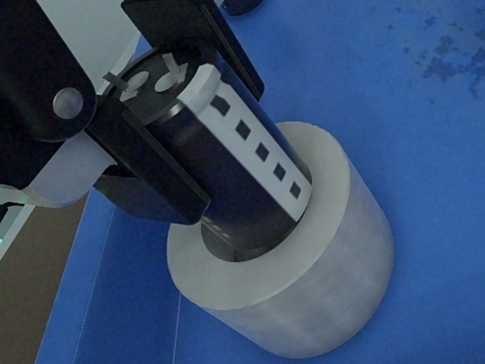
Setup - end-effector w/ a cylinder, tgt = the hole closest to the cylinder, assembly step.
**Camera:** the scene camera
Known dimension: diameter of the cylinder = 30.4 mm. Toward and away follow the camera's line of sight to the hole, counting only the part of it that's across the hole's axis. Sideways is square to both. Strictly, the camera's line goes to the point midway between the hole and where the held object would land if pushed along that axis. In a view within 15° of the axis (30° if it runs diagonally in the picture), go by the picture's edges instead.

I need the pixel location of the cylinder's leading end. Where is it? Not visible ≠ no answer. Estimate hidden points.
(265, 199)
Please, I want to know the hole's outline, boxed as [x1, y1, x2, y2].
[200, 149, 311, 262]
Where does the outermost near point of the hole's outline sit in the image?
(288, 235)
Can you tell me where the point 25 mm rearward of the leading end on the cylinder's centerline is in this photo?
(218, 150)
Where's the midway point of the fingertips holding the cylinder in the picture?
(204, 149)
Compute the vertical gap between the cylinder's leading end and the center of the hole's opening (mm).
1
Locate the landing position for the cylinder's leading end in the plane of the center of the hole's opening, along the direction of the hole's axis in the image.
(266, 200)
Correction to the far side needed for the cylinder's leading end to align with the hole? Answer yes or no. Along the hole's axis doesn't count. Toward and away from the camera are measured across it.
Yes
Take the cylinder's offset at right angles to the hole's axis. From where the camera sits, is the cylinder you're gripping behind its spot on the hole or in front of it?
In front
